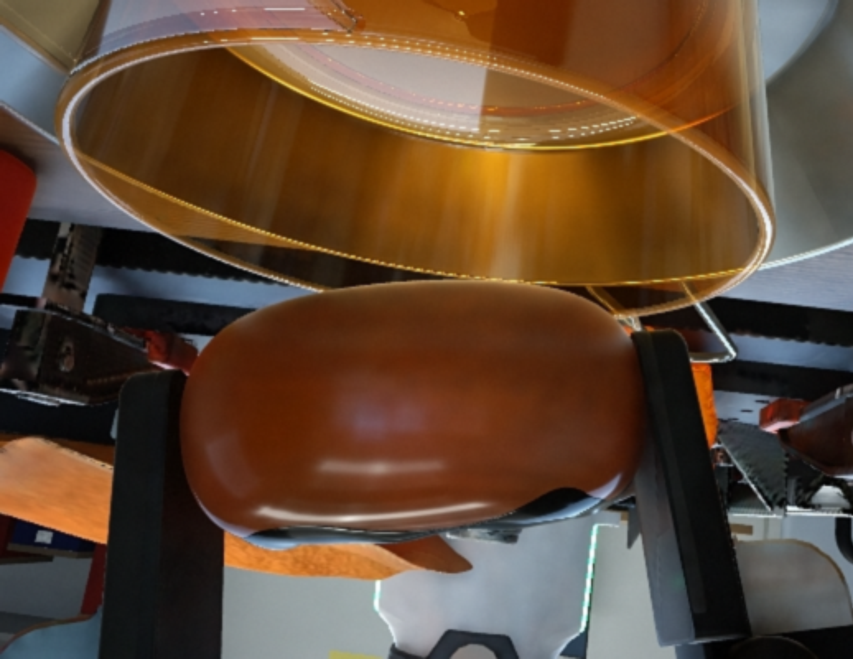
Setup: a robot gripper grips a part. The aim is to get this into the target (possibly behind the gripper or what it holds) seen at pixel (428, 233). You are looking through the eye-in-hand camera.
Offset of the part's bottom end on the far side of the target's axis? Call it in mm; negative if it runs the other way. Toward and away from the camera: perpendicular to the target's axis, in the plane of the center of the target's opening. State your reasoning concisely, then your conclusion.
Leading end at [425, 316], target at [428, 233]
Gap along the axis ≈ 8.8 mm
Pushed straight in, it lands at [434, 256]
Its miss has a component of 21.8 px away from the camera
Scale that way ≈ 2.39 px/mm
Offset = 21.8 / 2.39 = 9.1 mm
Final answer: 9.1
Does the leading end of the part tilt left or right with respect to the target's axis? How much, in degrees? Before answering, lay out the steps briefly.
Leading end at [425, 316]
20 mm back along its center line: [431, 464]
If it were straight, that would be at [404, 463]
The difference has a component of 27.1 px right
At about 7.63 px/mm, that's 27.1 / 7.63 = 3.6 mm
Its rear end leans asin(3.6 / 20) = 10° that way, so its leading end points left
Final answer: left, 10°
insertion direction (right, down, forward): [0.11, -0.97, 0.24]
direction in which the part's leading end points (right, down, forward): [-0.06, -0.98, 0.21]
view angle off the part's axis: 77°
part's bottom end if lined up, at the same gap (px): [418, 298]
